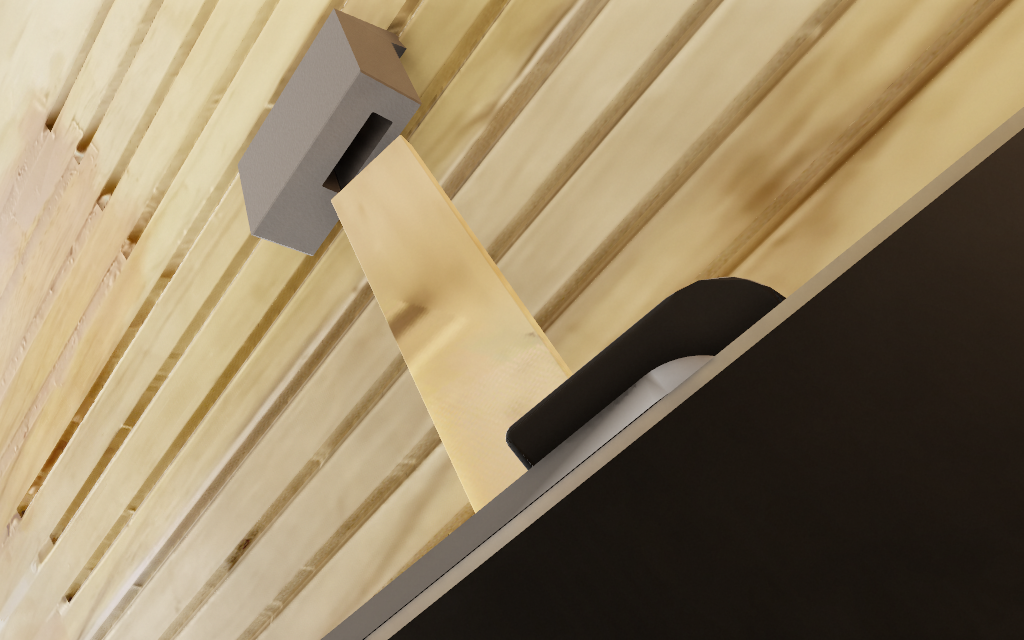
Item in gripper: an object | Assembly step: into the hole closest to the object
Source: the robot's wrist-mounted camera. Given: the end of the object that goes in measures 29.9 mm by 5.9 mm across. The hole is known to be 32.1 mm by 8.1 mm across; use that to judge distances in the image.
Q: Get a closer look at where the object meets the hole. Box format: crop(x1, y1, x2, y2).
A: crop(120, 0, 630, 510)
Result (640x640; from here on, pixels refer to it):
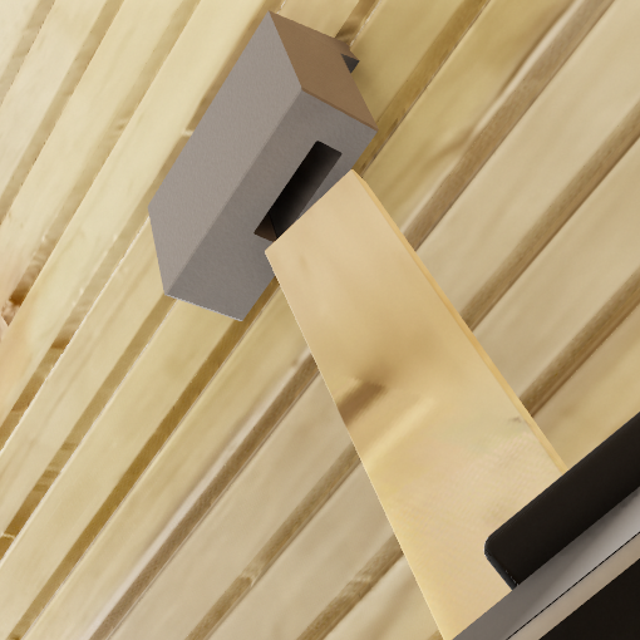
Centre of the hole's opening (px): (297, 194)
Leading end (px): (315, 216)
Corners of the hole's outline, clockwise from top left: (317, 139), (343, 153), (278, 244), (252, 233)
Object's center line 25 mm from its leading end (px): (342, 265)
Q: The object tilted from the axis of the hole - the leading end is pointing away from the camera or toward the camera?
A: Away
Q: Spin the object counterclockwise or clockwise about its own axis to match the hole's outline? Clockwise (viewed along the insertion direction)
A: Counterclockwise
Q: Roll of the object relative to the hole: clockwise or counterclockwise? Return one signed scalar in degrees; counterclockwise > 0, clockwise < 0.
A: -15
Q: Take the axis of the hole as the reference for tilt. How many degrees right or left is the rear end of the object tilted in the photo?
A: 5° right.
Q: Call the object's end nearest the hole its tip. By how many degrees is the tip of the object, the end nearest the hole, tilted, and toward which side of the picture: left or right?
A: 5° to the left
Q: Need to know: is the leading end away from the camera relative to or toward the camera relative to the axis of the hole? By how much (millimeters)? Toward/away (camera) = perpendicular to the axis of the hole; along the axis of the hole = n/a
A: 7.4 mm toward
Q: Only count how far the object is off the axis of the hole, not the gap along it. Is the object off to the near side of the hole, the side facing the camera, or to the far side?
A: near
